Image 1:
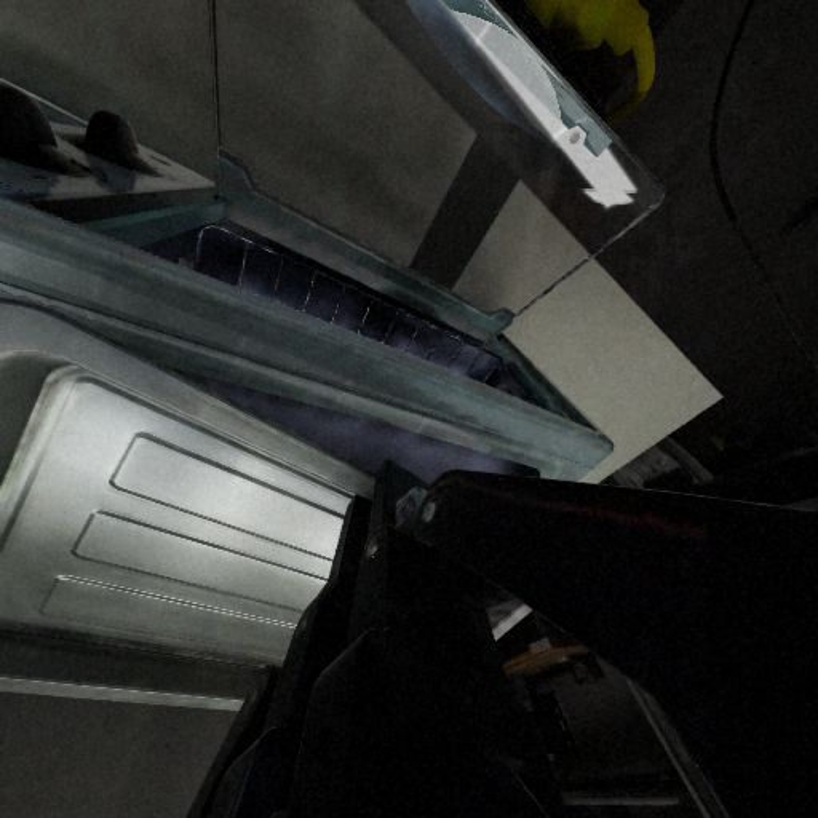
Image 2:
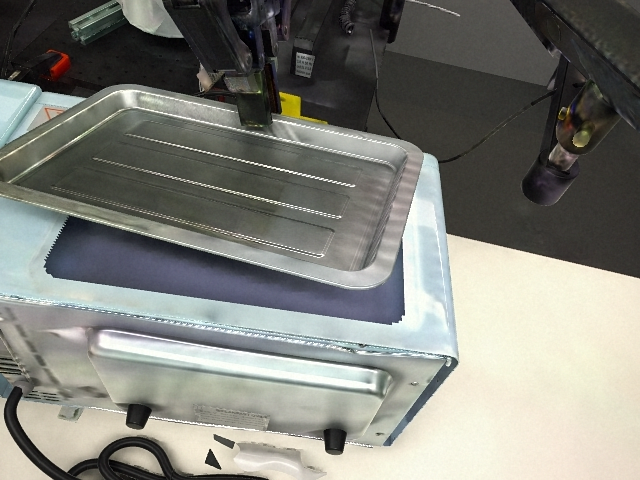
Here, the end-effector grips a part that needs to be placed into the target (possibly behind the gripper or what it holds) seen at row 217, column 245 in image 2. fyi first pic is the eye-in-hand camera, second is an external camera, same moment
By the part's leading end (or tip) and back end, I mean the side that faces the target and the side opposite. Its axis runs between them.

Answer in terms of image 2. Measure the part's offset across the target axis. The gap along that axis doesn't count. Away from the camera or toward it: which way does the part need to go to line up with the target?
away
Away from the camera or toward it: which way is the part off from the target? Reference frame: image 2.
toward
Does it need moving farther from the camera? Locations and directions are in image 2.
Yes.
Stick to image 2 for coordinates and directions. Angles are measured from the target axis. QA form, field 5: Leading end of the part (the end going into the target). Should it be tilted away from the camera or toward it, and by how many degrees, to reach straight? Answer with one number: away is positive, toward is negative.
14°
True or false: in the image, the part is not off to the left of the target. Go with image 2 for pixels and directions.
False
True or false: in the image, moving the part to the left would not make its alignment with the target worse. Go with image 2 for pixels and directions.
False
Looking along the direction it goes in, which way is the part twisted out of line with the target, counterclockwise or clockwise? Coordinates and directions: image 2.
It's twisted 13° clockwise out of line.
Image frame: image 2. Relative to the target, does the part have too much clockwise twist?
Yes.
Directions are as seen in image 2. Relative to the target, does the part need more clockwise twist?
No.
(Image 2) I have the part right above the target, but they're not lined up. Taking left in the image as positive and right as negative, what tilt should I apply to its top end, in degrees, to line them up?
-2°
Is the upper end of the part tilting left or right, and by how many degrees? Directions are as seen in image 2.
Left, 2 degrees
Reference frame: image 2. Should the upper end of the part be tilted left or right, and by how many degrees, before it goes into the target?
Right, 2 degrees
